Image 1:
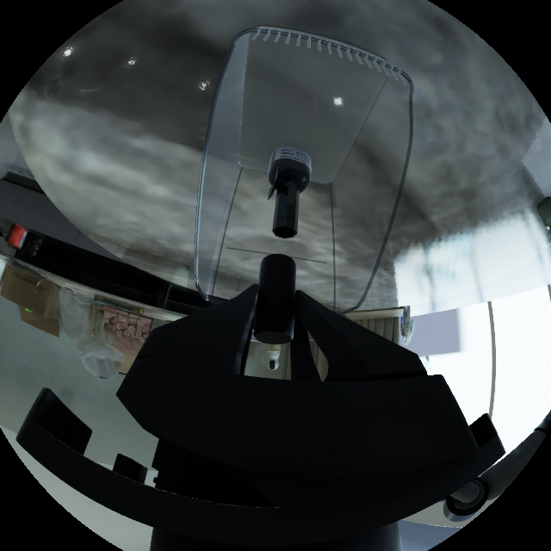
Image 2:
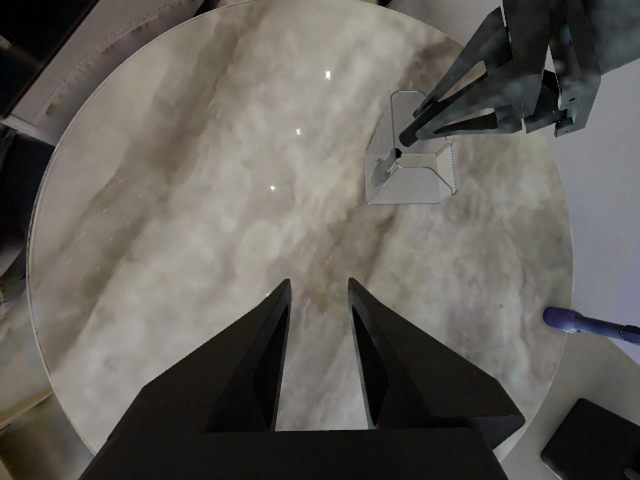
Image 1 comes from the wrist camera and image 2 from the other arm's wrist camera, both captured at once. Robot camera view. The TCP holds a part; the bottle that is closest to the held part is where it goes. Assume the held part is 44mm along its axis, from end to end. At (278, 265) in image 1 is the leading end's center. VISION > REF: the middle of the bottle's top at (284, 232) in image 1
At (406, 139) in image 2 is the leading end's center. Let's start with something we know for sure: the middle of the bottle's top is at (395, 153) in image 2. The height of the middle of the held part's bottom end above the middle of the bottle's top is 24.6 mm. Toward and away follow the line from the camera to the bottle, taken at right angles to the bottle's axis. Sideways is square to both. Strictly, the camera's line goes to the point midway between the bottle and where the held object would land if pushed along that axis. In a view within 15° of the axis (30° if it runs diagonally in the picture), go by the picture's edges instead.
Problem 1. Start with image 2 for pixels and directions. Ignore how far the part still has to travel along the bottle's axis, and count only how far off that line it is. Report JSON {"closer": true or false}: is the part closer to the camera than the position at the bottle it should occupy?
{"closer": false}
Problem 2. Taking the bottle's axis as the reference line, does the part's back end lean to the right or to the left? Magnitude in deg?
right, 13 degrees
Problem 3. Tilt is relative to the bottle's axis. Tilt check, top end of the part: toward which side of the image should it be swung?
Left
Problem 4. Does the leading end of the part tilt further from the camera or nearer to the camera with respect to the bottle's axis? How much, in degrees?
nearer, 11 degrees
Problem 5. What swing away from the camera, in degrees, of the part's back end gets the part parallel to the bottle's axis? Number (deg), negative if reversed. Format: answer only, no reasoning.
-11
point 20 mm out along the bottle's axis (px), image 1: (282, 260)
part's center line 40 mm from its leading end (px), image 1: (273, 330)
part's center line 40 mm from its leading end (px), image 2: (436, 112)
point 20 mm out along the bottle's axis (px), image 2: (402, 143)
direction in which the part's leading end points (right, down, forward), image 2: [-0.30, 0.14, 0.94]
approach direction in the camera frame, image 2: [-0.01, 0.12, 0.99]
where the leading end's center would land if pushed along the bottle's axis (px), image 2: (397, 151)
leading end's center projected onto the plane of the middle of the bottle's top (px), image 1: (281, 229)
